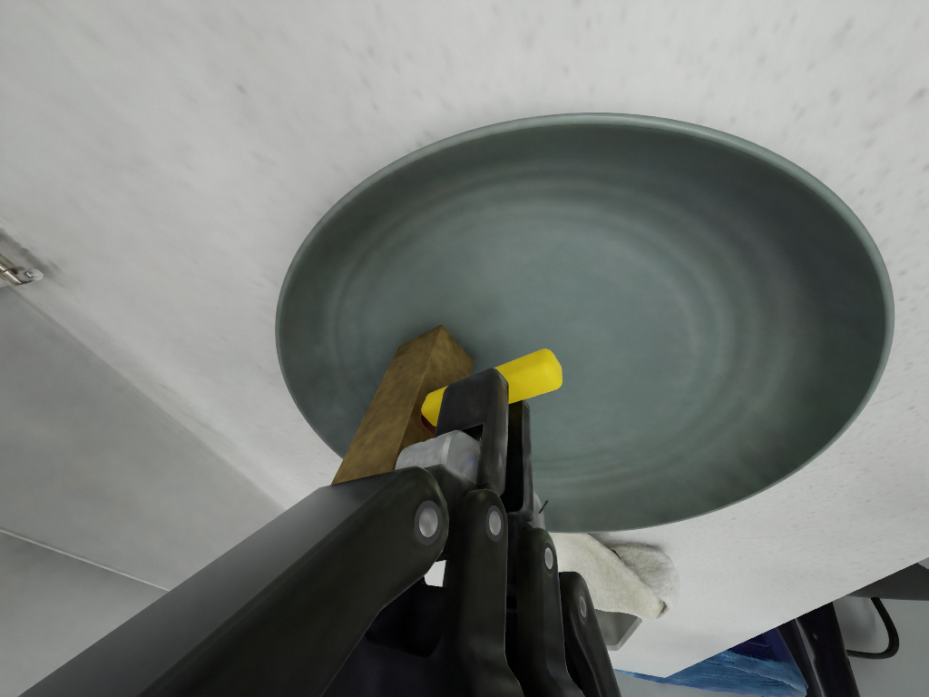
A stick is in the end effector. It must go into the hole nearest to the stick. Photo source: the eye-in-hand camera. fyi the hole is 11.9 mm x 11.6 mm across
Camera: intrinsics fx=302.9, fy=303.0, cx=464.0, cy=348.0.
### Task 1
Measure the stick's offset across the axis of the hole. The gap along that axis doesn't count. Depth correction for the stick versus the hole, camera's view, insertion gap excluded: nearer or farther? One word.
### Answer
farther
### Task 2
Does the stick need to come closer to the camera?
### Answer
No.
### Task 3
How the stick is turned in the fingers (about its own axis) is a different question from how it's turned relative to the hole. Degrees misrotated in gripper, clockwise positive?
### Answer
+8.4°
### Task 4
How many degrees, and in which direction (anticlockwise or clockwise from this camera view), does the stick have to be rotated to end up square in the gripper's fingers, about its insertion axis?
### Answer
8.4°, anticlockwise
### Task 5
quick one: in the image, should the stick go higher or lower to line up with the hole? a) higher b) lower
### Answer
b
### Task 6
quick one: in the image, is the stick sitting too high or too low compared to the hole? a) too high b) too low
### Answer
a
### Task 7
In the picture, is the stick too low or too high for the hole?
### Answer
It's too high in the picture.
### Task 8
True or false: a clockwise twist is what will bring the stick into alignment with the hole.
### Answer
False
